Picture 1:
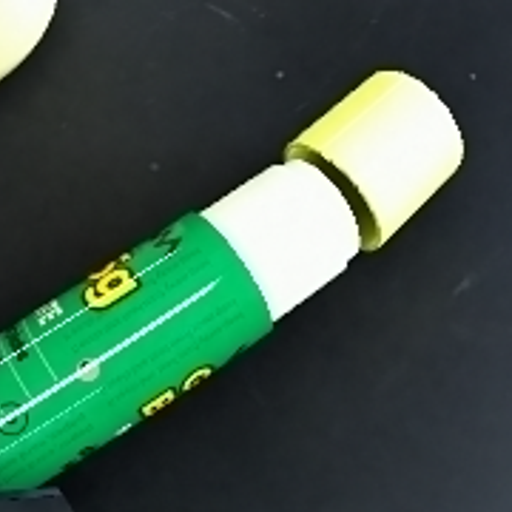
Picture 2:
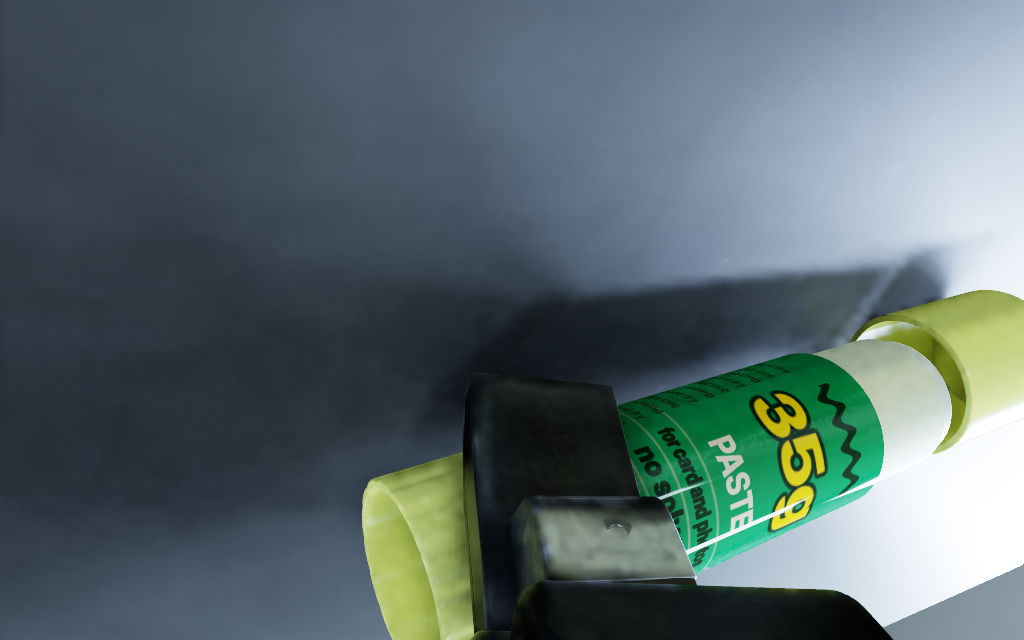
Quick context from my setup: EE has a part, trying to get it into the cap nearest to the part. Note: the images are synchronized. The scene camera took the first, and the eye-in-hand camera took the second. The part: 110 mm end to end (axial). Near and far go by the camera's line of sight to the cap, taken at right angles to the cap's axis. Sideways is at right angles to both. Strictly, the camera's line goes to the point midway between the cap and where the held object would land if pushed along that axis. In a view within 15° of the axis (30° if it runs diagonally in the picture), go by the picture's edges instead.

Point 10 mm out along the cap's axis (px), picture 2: (868, 396)
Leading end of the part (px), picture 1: (322, 207)
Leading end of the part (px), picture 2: (893, 398)
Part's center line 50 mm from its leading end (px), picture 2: (718, 463)

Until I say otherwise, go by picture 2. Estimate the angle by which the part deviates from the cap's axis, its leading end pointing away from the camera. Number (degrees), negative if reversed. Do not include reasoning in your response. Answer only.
6
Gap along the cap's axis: 3.7 mm
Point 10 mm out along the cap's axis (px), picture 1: (298, 227)
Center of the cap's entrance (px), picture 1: (330, 198)
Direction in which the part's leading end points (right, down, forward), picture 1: [0.82, -0.52, 0.22]
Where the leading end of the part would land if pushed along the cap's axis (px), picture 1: (334, 197)
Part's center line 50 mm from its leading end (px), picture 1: (127, 340)
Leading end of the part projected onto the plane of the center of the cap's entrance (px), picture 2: (906, 393)
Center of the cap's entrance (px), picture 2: (902, 385)

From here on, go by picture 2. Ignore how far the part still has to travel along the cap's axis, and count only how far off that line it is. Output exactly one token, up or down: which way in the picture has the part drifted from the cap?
down

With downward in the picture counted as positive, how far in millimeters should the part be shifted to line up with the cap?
-1.9 mm
